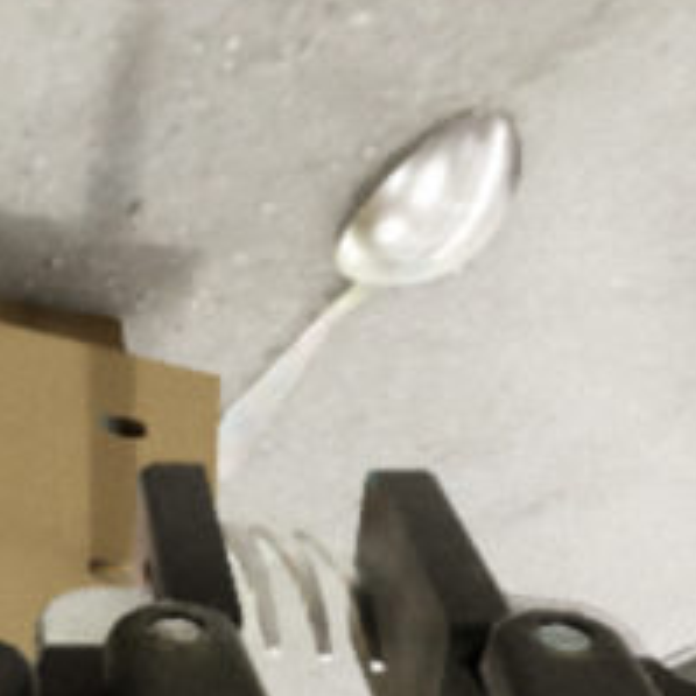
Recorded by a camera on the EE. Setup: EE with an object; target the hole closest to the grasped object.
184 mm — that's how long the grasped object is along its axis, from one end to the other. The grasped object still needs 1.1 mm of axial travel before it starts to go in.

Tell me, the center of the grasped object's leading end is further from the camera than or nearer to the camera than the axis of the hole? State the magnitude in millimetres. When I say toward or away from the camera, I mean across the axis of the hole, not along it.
1.6 mm nearer
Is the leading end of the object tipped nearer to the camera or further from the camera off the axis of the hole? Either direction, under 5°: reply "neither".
Further
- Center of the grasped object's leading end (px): [112, 580]
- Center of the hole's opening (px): [113, 571]
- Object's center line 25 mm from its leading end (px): [126, 576]
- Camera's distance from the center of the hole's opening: 34.3 cm
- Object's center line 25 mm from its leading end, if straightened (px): [170, 560]
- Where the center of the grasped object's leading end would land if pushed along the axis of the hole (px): [110, 581]
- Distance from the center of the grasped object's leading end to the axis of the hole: 2.4 mm
